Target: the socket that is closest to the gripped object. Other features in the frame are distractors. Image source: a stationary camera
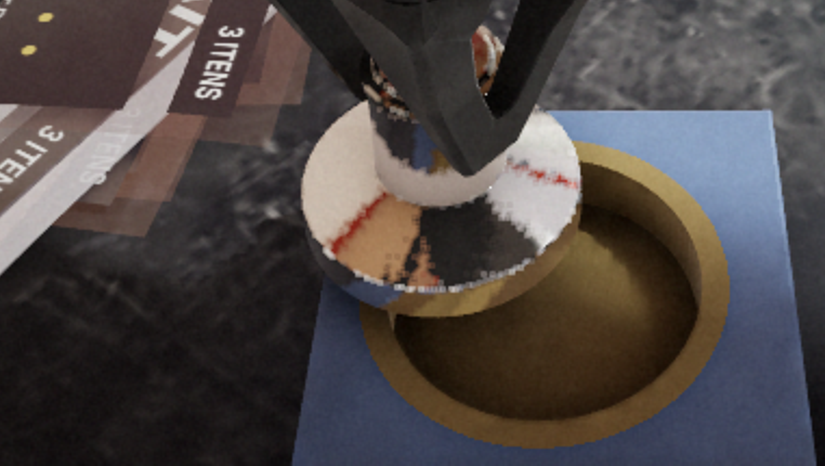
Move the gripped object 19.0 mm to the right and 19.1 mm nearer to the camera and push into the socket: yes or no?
Yes. It's already straight, so go ahead.
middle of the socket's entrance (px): (545, 278)
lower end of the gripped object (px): (444, 202)
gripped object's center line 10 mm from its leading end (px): (441, 170)
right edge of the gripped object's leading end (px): (580, 192)
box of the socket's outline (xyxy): [387, 158, 701, 420]
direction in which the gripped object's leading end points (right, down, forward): [-0.04, 0.75, 0.66]
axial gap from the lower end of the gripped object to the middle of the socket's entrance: 3.1 mm
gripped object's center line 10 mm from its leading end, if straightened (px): (440, 171)
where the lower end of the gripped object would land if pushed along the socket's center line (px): (445, 212)
